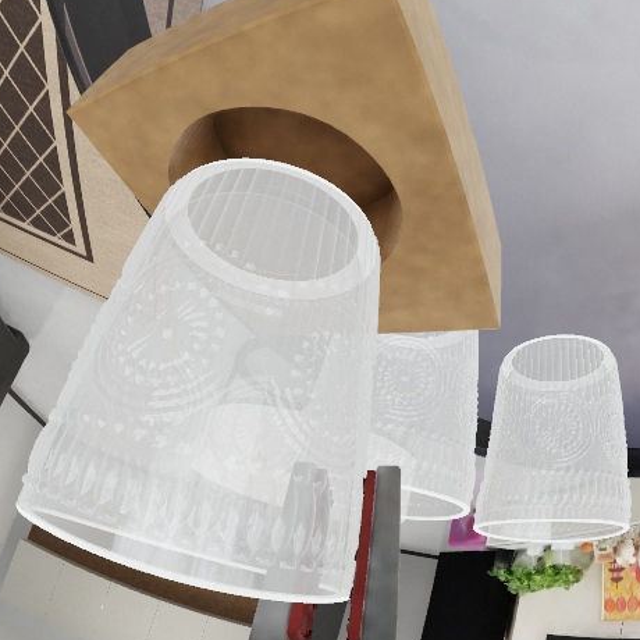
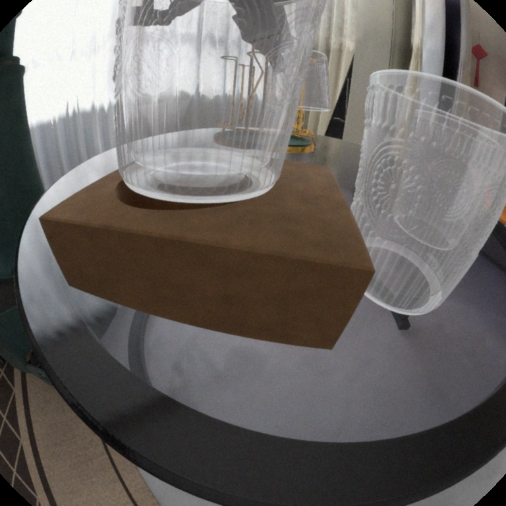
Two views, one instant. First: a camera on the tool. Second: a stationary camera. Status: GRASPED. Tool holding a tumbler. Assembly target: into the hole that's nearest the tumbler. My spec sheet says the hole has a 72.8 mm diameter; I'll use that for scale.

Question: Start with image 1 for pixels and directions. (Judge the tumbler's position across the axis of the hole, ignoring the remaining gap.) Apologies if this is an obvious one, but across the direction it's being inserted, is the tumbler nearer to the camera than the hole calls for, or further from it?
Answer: further

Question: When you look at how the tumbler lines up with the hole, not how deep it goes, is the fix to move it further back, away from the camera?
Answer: No

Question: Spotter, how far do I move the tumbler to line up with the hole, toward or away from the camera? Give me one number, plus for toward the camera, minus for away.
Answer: +9 mm

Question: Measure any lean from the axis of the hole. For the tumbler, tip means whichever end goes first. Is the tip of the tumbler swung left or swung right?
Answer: It's swung left.

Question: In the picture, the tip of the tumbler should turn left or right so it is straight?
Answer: right
